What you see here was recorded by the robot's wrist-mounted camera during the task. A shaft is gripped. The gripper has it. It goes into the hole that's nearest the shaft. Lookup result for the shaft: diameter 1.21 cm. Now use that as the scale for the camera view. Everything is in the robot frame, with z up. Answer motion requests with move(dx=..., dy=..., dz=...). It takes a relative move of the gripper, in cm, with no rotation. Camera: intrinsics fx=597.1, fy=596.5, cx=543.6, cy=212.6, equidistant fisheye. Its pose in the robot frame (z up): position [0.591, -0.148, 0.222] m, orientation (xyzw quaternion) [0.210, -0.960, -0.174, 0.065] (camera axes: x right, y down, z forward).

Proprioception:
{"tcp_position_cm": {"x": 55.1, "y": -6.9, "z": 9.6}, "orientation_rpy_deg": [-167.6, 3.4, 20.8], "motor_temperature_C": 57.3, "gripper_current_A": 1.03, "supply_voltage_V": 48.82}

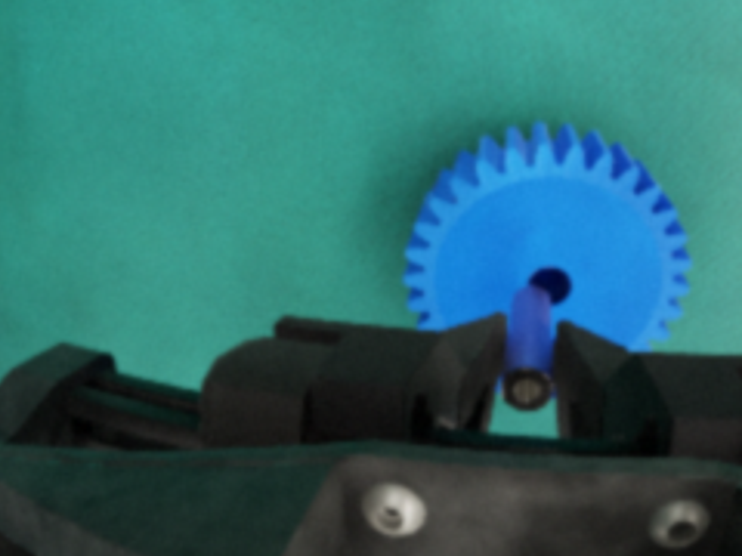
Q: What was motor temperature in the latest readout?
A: 57.3 C

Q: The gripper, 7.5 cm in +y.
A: move(dx=0.0, dy=7.5, dz=0.0)

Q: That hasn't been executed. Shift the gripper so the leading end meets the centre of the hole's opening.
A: move(dx=-0.7, dy=-0.1, dz=-1.5)
